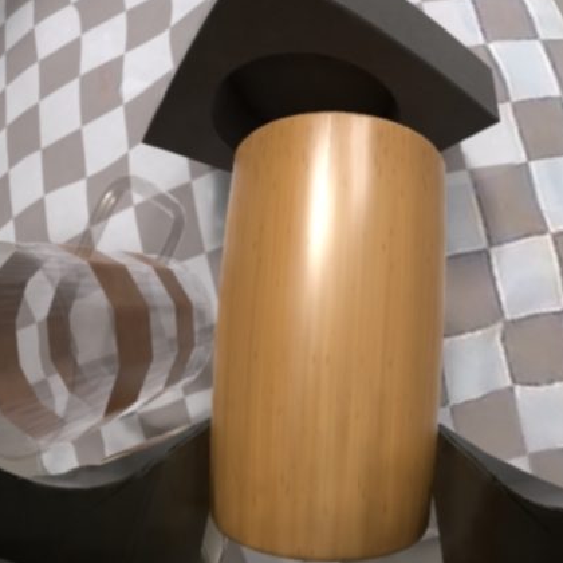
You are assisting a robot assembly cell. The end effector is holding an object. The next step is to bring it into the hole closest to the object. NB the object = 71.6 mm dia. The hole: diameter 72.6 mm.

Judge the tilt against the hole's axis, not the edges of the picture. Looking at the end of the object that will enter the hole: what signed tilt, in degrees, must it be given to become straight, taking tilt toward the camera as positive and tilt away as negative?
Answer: -10°
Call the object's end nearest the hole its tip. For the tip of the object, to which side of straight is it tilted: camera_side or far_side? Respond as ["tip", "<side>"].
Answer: ["tip", "camera_side"]
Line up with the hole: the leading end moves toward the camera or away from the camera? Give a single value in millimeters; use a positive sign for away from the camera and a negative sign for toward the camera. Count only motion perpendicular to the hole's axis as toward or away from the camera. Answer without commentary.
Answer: +5.7
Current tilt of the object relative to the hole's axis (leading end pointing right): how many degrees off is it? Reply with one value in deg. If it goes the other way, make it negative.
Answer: -2
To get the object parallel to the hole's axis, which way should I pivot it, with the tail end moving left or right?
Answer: Left
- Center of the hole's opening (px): (305, 123)
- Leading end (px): (340, 165)
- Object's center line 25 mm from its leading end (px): (335, 232)
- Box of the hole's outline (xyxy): [210, 52, 402, 176]
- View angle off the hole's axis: 48°
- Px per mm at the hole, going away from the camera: 1.7
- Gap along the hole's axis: 22.6 mm
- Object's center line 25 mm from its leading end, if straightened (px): (334, 226)
